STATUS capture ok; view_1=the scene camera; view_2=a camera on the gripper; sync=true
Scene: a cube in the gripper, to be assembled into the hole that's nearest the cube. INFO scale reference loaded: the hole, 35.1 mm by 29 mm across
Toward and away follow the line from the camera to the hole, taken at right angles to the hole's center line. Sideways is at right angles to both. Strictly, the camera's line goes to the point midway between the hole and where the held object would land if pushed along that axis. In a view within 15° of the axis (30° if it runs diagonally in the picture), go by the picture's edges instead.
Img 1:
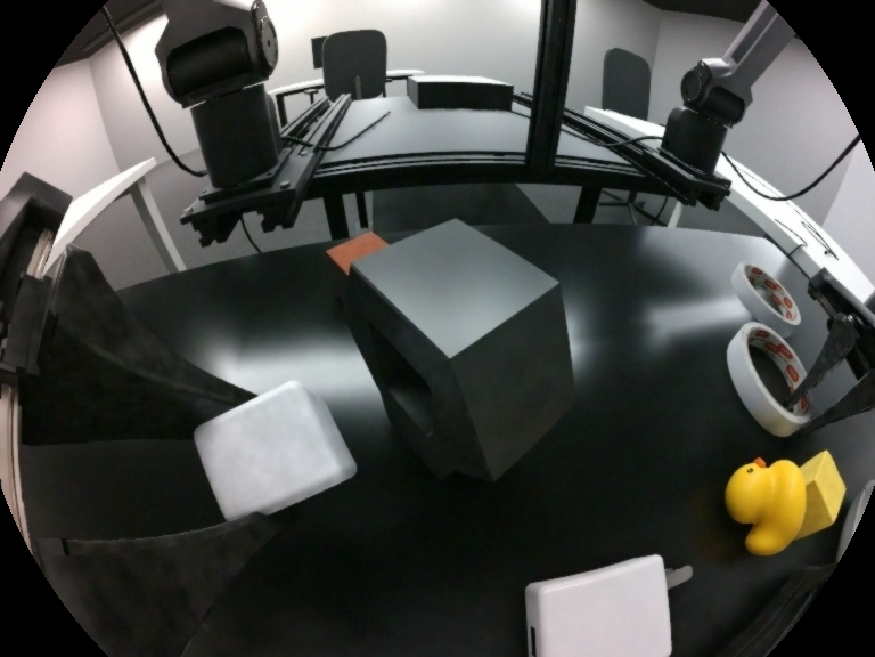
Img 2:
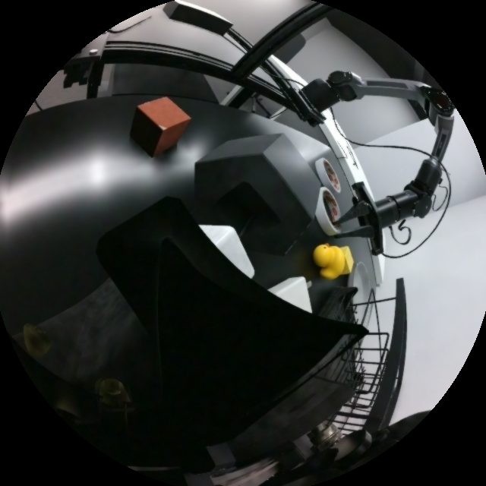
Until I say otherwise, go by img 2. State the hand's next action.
Swing the cube's rear end 9 degrees right, pivoting on its leading end. Roll it 20 degrees counterclockwise, as seen from its rear end. Then push it straight in.

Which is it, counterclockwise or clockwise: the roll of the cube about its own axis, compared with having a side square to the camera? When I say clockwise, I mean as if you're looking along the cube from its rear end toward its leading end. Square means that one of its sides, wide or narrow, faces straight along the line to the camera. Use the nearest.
clockwise
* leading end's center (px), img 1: x=332, y=431
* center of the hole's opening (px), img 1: x=401, y=385
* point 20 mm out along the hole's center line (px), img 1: x=344, y=421
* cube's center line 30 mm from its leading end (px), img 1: x=245, y=471
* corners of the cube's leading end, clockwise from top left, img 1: x=298, y=375, x=325, y=399, x=360, y=470, x=345, y=477
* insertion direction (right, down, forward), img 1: [0.77, -0.47, 0.42]
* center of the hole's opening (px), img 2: x=243, y=213
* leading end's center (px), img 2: x=221, y=246
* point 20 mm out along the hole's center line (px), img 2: x=225, y=239
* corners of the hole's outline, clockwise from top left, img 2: x=209, y=206, x=245, y=179, x=283, y=222, x=241, y=238
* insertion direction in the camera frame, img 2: [0.43, -0.72, 0.55]
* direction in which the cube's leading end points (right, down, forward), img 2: [0.56, -0.63, 0.54]
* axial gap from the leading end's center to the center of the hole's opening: 24 mm
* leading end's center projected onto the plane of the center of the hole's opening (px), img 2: x=243, y=214
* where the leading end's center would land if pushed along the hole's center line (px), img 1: x=402, y=386

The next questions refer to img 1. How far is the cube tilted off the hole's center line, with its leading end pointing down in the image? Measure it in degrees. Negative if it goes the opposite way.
6
